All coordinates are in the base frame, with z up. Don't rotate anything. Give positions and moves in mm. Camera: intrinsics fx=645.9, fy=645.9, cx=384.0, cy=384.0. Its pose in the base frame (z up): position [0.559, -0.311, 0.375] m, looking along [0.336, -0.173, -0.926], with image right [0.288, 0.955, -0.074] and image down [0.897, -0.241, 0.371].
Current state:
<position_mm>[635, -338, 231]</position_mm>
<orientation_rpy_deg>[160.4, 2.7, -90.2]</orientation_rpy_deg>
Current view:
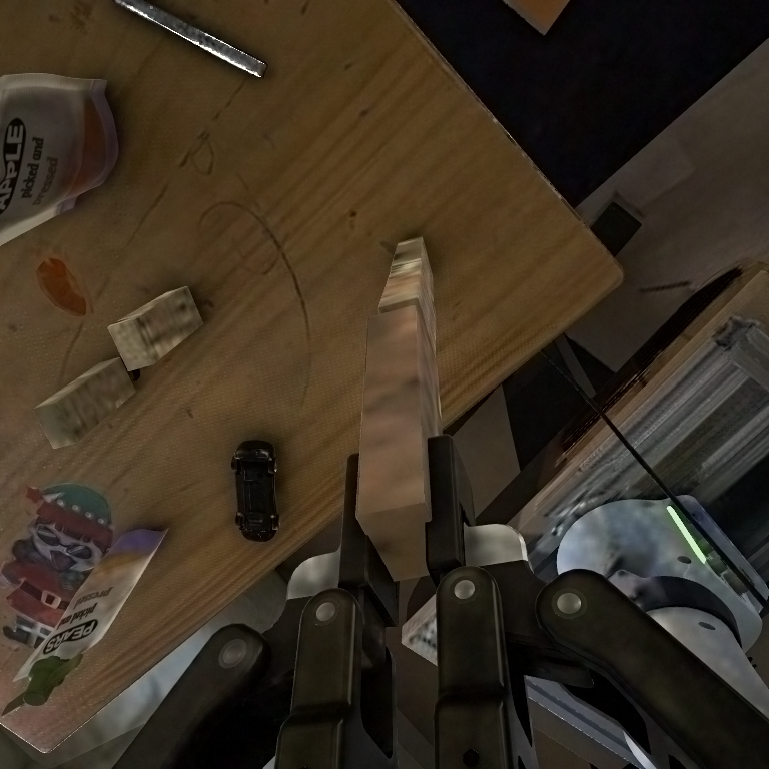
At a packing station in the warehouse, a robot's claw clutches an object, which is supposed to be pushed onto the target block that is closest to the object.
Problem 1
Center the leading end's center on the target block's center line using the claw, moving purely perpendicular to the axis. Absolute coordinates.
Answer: [643, -341, 231]
